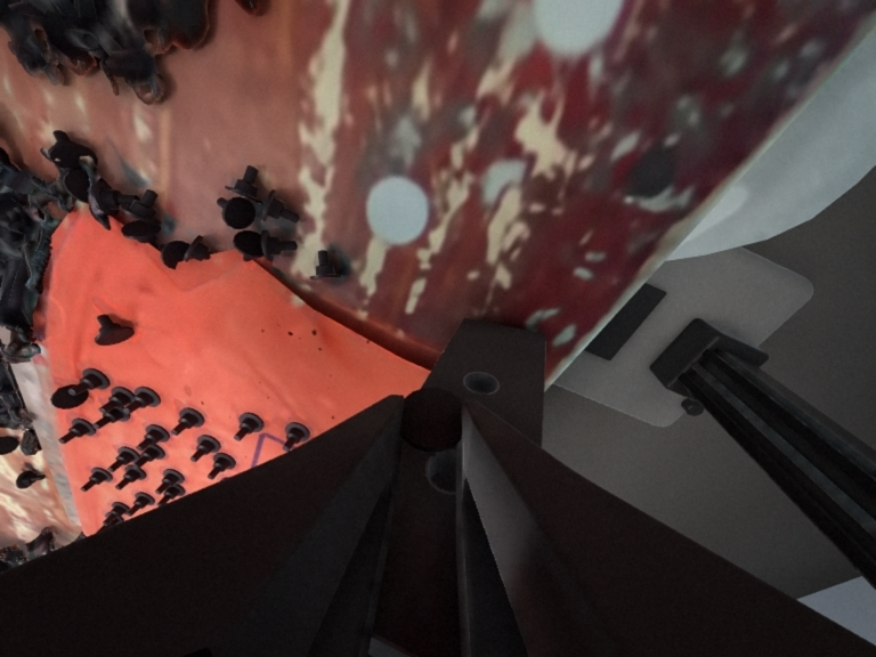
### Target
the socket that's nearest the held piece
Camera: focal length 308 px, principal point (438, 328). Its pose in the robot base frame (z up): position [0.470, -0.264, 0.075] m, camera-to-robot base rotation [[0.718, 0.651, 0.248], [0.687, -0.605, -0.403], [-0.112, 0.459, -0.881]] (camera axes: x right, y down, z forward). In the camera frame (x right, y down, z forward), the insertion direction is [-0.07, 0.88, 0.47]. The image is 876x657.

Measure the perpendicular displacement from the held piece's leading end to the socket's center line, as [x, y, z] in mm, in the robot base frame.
[4.3, 3.6, -1.9]
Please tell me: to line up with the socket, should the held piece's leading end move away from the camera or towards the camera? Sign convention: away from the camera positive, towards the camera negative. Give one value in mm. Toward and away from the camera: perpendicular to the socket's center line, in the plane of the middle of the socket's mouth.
1.8
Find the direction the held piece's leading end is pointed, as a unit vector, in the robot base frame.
[0.61, -0.77, -0.20]
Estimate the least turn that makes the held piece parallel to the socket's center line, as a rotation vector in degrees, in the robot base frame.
[-9, -8, 1]
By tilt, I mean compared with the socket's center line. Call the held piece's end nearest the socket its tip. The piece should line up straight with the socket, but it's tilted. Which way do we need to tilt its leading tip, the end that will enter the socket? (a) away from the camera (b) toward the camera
b
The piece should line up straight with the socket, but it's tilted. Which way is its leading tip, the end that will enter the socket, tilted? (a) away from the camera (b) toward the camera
a
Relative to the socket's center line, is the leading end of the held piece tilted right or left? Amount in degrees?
1.0° left
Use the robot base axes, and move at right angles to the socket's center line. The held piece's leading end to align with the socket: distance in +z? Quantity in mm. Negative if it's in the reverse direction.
-1.9
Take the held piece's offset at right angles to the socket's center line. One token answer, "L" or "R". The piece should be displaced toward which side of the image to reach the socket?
R
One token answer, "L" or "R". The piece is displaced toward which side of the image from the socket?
L
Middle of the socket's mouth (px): (451, 470)
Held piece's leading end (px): (429, 449)
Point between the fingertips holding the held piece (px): (431, 424)
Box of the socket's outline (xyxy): [427, 451, 474, 491]
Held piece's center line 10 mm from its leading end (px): (431, 423)
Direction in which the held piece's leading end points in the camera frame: [-0.07, 0.77, 0.64]
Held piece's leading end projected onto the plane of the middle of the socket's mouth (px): (427, 473)
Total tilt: 11.8°
